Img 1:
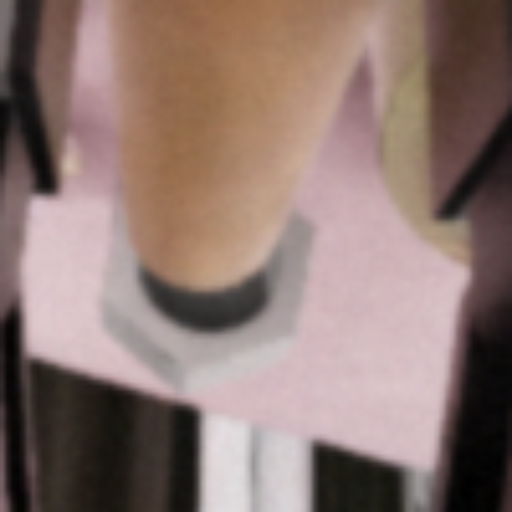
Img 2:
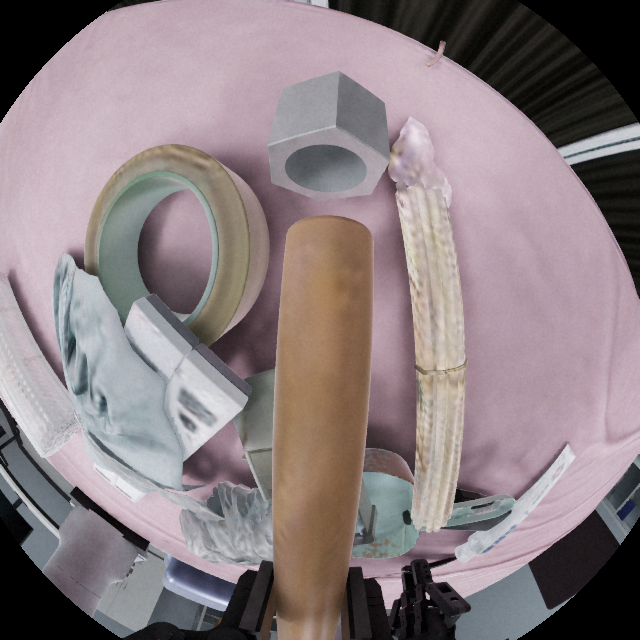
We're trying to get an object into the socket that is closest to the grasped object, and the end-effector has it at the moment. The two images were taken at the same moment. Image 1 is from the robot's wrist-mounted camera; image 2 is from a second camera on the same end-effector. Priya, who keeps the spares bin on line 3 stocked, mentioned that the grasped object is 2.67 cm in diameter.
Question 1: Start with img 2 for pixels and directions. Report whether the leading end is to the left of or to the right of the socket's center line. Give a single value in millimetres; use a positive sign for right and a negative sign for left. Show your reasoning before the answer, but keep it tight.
Leading end at (330, 234), socket at (325, 171)
Gap along the axis ≈ 23.0 mm
Pushed straight in, it lands at (333, 175)
Its miss has a component of 8.4 px right
Scale that way ≈ 2.97 px/mm
Offset = 8.4 / 2.97 = 2.8 mm
=> 2.8
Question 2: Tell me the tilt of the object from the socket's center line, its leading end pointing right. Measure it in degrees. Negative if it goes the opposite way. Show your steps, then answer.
Leading end at (330, 234)
50 mm back along its center line: (321, 401)
If it were straight, that would be at (318, 399)
The difference has a component of 2.5 px right
At about 3.48 px/mm, that's 2.5 / 3.48 = 0.7 mm
Its back end leans asin(0.7 / 50) = 1° that way, so its leading end points left
=> -1
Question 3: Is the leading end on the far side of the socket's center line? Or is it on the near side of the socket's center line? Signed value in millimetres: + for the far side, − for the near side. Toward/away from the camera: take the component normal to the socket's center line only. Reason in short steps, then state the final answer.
Img 2: leading end at (330, 234), socket at (325, 171)
Img 1: leading end at (202, 216), socket at (209, 262)
Let g be the gap along the axis, d the offset away from img 2's camera, and s the offset to the right in img 2
s ≈ 2.8 mm
In img 2 it looks 19.6 mm out along the axis: 0.8 g + 0.6 d - 0.01 s = 19.6
In img 1 it looks 7.3 mm out along the axis: 0.25 g + 0.96 d - 0.15 s = 7.3
Solving: g = 23.0 mm, d = 2.1 mm
=> 2.1
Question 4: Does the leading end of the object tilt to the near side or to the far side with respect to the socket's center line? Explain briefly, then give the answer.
Leading end at (330, 234)
50 mm back along its center line: (321, 401)
If it were straight, that would be at (318, 399)
The difference has a component of 2.3 px to the near side
At about 0.81 px/mm, that's 2.3 / 0.81 = 2.8 mm
Its back end leans asin(2.8 / 50) = 3° that way, so its leading end points to the far side
=> Far side
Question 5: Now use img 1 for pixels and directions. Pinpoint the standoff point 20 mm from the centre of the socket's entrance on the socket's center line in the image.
(216, 234)
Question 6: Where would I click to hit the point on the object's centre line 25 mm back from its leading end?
(208, 180)
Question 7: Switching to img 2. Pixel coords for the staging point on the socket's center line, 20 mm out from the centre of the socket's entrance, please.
(321, 222)
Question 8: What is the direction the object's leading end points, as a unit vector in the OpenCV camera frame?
[0.05, -0.99, 0.13]
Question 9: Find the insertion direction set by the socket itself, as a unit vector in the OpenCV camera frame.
[0.07, -0.99, 0.07]
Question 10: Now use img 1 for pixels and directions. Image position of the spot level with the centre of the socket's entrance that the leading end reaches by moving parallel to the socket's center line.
(195, 249)
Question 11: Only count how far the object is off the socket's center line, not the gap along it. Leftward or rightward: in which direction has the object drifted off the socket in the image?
Leftward
